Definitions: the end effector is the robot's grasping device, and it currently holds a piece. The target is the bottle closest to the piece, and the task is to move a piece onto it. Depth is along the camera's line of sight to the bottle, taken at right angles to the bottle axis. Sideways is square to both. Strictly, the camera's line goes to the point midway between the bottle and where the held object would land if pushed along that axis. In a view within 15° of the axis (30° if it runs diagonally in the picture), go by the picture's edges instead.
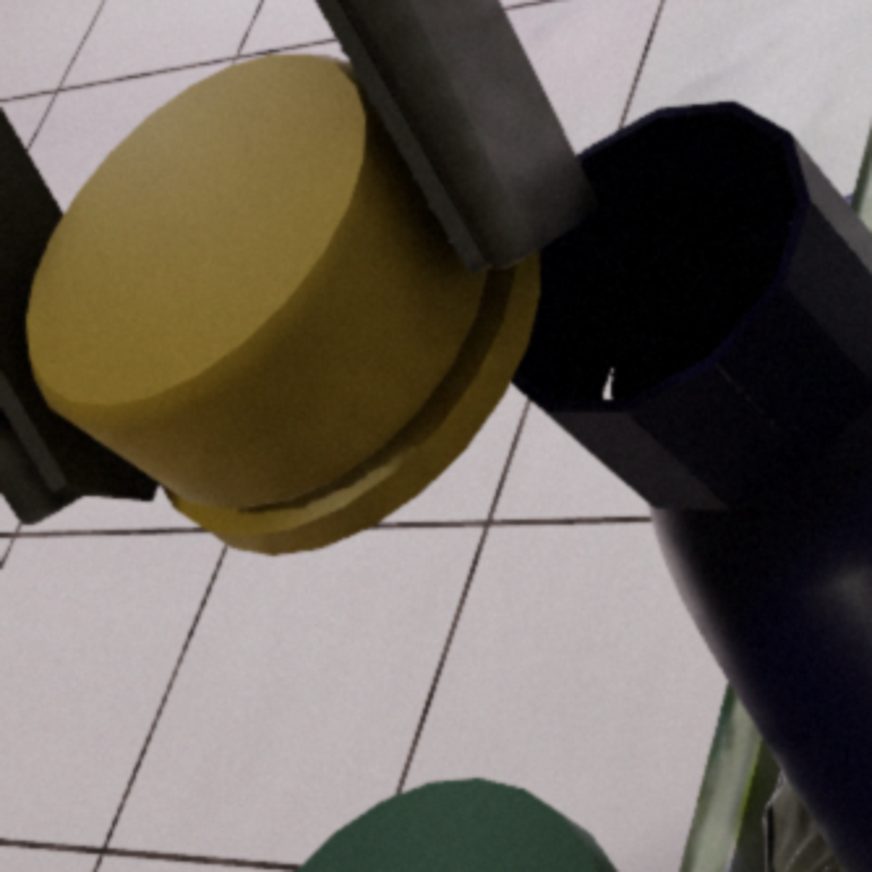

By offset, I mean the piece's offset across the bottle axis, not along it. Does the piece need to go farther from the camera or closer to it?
Closer to the camera, by 8.9 mm.
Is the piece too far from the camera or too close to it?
Too far from the camera, by 8.9 mm.
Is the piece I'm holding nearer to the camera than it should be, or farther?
It's farther than it should be.
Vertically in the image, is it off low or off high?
Low
